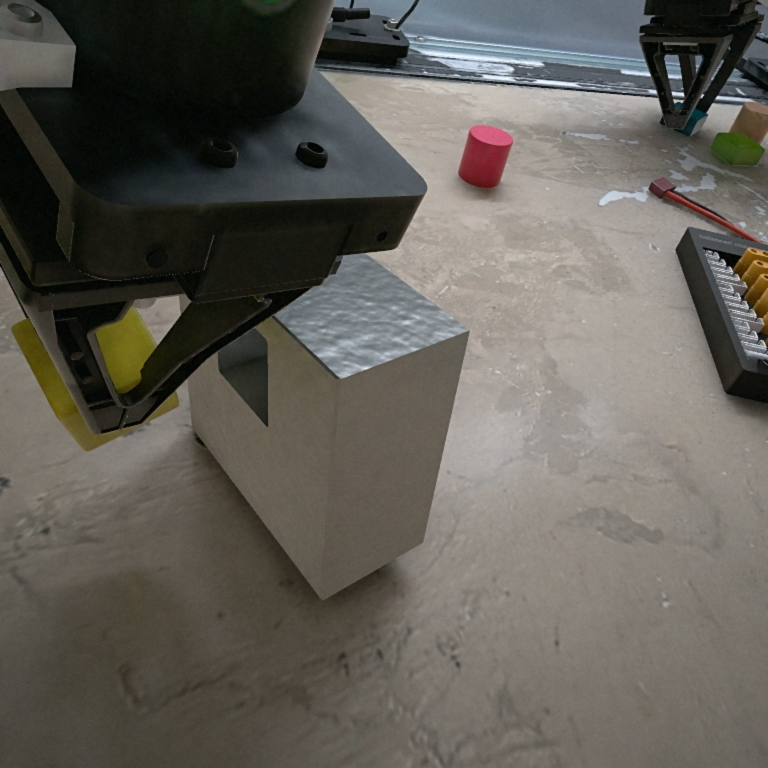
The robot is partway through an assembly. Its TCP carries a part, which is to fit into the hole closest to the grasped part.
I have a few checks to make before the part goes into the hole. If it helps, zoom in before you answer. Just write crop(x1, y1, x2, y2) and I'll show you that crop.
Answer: crop(0, 80, 380, 460)
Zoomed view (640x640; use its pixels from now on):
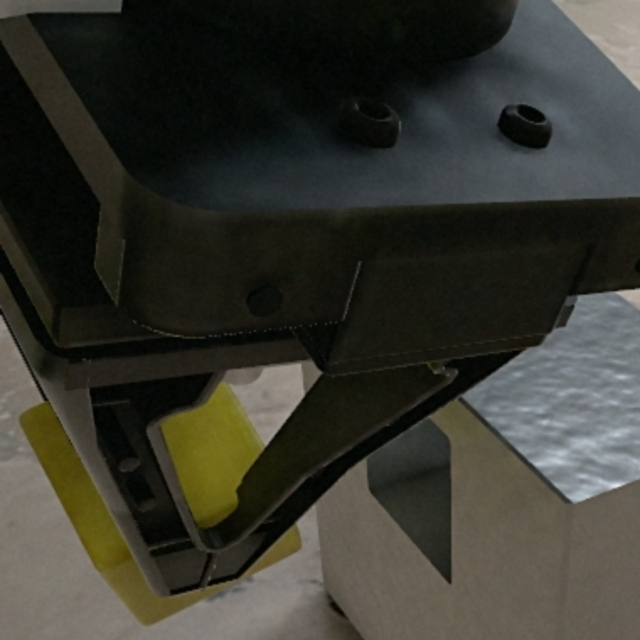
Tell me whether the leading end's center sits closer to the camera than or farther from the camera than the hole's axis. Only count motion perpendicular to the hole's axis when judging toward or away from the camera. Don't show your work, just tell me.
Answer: farther
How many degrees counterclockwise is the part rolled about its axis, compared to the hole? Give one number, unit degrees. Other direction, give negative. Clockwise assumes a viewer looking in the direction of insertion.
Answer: -25
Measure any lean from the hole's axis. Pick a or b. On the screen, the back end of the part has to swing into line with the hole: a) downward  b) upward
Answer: b
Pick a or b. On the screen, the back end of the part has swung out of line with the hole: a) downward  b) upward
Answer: a
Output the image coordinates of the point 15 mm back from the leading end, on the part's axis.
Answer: x=170, y=486
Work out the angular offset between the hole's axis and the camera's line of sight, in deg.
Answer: 69
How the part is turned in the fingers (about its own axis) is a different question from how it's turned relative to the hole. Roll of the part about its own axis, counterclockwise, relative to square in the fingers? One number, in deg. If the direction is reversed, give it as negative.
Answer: -10
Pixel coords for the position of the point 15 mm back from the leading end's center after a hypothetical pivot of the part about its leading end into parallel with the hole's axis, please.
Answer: x=166, y=473
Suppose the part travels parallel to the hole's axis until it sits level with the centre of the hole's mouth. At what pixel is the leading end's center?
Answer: x=366, y=415
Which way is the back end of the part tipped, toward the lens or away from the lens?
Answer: Away from the lens
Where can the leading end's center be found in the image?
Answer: x=255, y=447
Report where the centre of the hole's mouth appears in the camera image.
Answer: x=405, y=467
